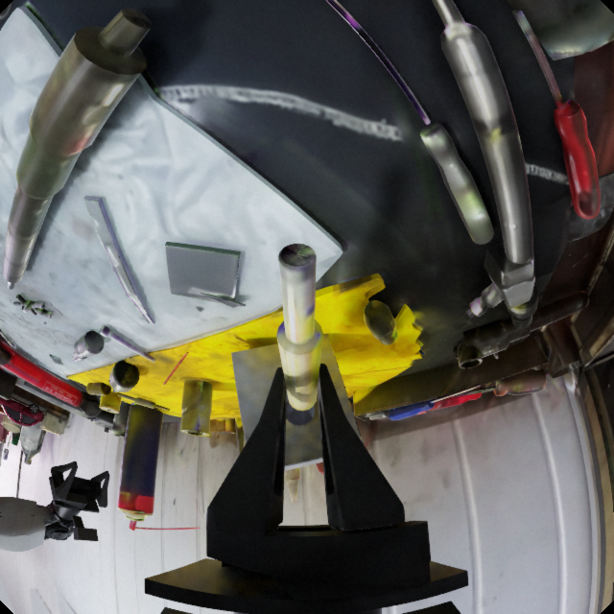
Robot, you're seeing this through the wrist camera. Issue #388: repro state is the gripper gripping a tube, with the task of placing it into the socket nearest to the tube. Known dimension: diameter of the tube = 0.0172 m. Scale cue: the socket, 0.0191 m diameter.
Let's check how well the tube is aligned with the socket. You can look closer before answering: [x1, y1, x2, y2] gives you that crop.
[260, 340, 370, 450]
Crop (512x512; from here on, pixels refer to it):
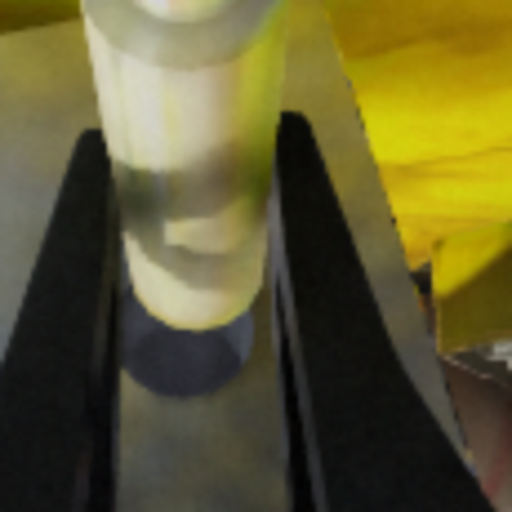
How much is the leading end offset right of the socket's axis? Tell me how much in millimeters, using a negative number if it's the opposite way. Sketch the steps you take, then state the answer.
Leading end at (196, 268), socket at (182, 330)
Gap along the axis ≈ 9.8 mm
Pushed straight in, it lands at (196, 289)
Its miss has a component of 14.3 px right
Scale that way ≈ 7.35 px/mm
Offset = 14.3 / 7.35 = 1.9 mm
So: 1.9
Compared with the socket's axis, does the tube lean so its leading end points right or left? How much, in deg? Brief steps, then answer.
Leading end at (196, 268)
50 mm back along its center line: (191, 111)
If it were straight, that would be at (198, 117)
The difference has a component of 6.8 px left
At about 10.28 px/mm, that's 6.8 / 10.28 = 0.7 mm
Its back end leans asin(0.7 / 50) = 1° that way, so its leading end points right
So: 1° right
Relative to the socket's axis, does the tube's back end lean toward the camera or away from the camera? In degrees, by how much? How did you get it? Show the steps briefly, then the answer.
If it were straight, the tube would be seen about 17° from end-on
It's seen about 18° from end-on
Its back end leans 18 - 17 = 1° away from the camera, so its leading end points toward the camera
So: 1° away
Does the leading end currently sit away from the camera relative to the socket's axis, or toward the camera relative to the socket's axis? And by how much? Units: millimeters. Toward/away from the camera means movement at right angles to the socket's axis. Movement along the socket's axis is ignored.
5.9 mm away
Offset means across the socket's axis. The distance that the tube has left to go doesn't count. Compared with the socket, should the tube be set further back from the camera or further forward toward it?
Further forward
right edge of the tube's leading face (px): (263, 267)
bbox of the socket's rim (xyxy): [112, 264, 253, 397]
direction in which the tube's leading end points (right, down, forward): [0.00, 0.58, 0.81]
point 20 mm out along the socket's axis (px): (181, 289)
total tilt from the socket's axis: 1°
